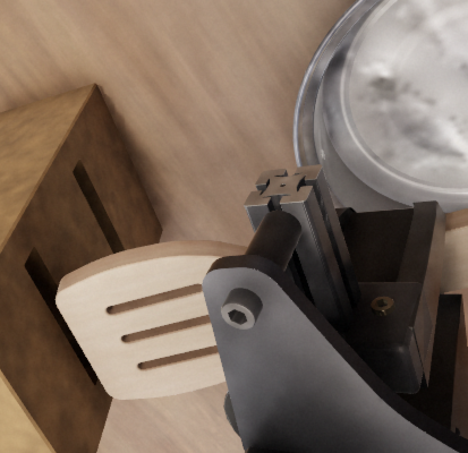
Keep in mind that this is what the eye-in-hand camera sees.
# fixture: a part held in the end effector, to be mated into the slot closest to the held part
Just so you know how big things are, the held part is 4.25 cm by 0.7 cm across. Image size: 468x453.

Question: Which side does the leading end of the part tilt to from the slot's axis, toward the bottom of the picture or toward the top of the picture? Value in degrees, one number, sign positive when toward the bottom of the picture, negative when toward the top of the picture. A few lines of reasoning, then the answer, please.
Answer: Leading end at x=83, y=341
50 mm back along its center line: x=275, y=294
If it were straight, that would be at x=275, y=314
The difference has a component of 19.9 px toward the top of the picture
At about 4.37 px/mm, that's 19.9 / 4.37 = 4.6 mm
Its back end leans asin(4.6 / 50) = 5° that way, so its leading end points toward the bottom of the picture
Answer: 5
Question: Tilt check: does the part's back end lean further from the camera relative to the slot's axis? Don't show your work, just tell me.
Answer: yes
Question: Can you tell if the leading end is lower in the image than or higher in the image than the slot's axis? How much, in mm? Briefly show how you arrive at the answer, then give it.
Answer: Leading end at x=83, y=341, slot at x=65, y=318
Gap along the axis ≈ 5.2 mm
Pushed straight in, it lands at x=65, y=344
Its miss has a component of 25.1 px toward the bottom of the picture
Scale that way ≈ 3.86 px/mm
Offset = 25.1 / 3.86 = 6.5 mm
Answer: 6.5 mm lower
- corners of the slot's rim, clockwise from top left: x=34, y=245, x=102, y=364, x=95, y=386, x=23, y=265
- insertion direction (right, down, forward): [-0.89, 0.19, 0.42]
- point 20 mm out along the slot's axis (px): x=134, y=308
